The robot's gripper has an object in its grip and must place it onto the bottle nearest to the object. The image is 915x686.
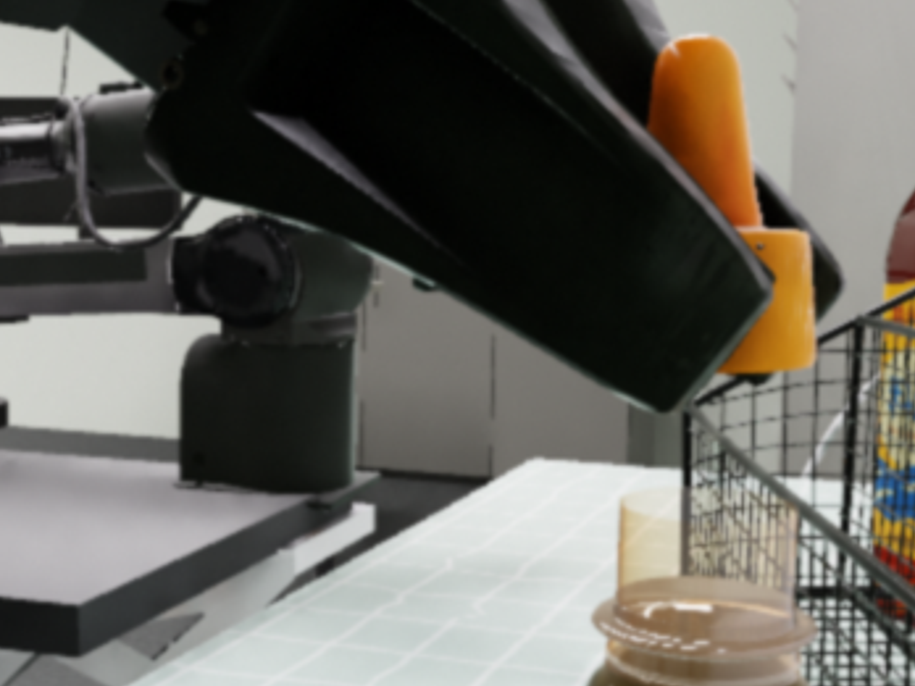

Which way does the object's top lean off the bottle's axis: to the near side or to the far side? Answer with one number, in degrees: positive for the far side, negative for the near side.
1

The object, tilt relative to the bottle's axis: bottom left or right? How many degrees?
right, 2°
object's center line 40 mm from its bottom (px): [697, 69]
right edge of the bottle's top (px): [797, 604]
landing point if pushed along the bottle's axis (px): [690, 608]
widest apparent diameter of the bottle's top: 183 px
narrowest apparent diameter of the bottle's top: 49 px

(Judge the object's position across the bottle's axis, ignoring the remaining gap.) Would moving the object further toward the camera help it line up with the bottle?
No

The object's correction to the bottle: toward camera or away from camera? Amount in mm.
Away from camera, 5 mm.
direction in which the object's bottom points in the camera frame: [0.01, 1.00, 0.06]
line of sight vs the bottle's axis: 75°
